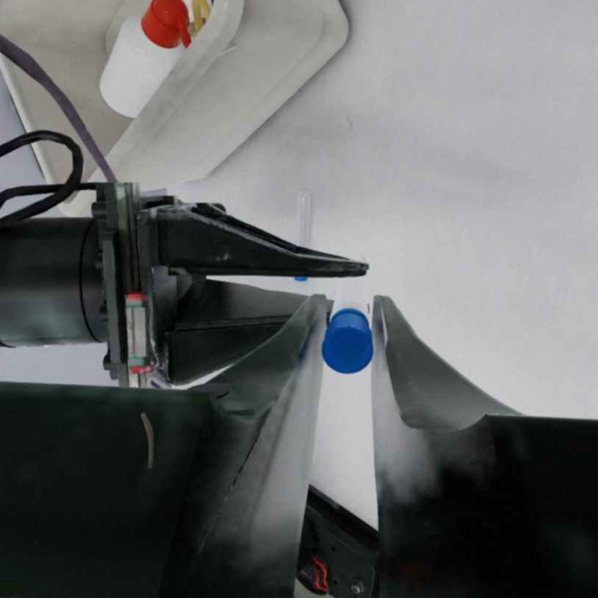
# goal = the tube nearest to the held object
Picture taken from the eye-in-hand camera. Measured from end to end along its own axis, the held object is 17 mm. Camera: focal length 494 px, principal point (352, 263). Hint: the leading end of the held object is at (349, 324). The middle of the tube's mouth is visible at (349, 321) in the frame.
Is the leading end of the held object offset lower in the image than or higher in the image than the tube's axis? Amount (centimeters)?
Higher, 0.26 cm
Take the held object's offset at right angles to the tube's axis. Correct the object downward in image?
Yes
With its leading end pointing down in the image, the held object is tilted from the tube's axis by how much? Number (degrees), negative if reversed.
-7.5
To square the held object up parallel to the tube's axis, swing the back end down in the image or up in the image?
Up
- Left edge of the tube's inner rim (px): (330, 321)
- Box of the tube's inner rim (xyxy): [331, 303, 367, 339]
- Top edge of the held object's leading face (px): (349, 306)
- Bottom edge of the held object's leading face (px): (349, 342)
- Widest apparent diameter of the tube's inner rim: 37 px
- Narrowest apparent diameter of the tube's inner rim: 35 px
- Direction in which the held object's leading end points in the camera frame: [0.03, -0.27, 0.96]
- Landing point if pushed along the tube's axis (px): (350, 313)
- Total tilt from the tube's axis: 7.6 deg
